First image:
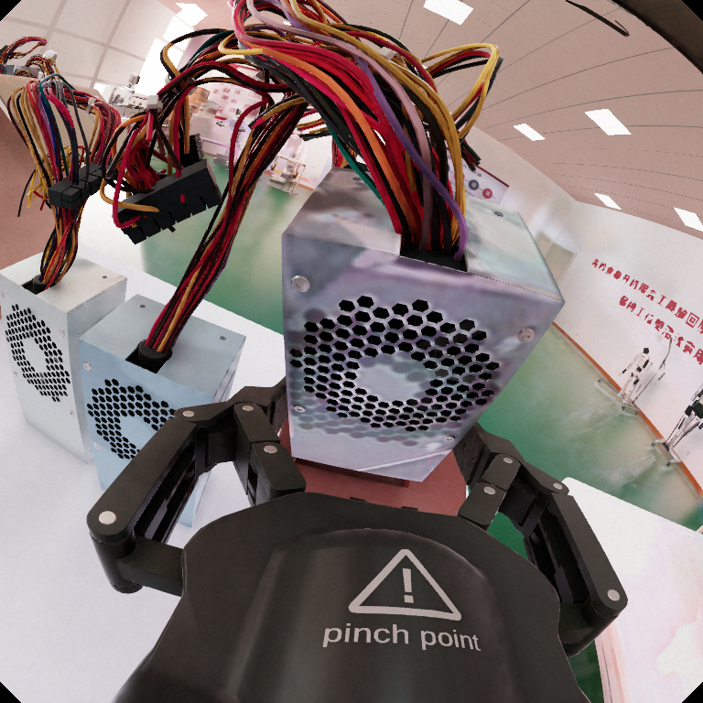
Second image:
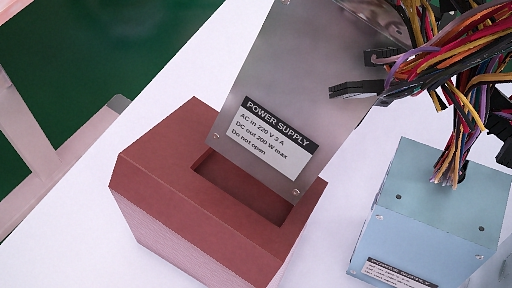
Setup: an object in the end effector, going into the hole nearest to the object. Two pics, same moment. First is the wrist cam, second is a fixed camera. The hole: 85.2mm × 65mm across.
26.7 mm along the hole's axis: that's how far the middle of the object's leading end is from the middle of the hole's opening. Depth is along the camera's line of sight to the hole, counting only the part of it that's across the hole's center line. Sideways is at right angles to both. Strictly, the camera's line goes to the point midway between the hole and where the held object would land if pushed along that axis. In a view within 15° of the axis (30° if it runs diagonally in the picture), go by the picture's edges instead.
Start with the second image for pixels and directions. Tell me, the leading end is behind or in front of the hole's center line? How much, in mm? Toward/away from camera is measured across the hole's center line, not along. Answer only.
behind, 4 mm
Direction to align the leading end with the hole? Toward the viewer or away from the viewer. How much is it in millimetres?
toward, 4 mm
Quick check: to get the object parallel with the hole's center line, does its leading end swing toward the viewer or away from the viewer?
toward
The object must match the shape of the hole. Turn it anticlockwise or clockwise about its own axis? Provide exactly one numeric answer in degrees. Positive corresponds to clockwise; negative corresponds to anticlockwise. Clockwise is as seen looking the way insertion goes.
0
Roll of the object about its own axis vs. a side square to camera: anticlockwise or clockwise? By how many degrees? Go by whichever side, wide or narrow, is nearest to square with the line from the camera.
clockwise, 4°
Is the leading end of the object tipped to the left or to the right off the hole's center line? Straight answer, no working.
left
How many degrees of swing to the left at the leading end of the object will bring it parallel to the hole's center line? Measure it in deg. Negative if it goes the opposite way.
-2
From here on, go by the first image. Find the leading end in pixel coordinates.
(364, 427)
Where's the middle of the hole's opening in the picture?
(359, 435)
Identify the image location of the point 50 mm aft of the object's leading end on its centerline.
(379, 384)
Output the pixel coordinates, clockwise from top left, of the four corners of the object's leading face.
(315, 376), (426, 400), (421, 482), (291, 456)
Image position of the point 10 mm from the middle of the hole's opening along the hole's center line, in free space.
(362, 430)
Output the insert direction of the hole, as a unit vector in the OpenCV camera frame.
[-0.15, 0.57, 0.81]
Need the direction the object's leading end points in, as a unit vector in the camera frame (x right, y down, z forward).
[-0.12, 0.64, 0.76]
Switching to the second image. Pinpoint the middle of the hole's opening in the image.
(251, 176)
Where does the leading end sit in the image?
(266, 151)
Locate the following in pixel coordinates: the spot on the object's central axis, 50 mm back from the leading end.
(293, 108)
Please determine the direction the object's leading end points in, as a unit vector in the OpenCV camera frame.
[-0.39, 0.64, 0.66]
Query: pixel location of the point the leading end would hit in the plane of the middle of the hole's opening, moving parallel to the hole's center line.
(253, 174)
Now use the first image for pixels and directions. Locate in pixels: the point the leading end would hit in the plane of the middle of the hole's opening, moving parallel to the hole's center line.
(358, 440)
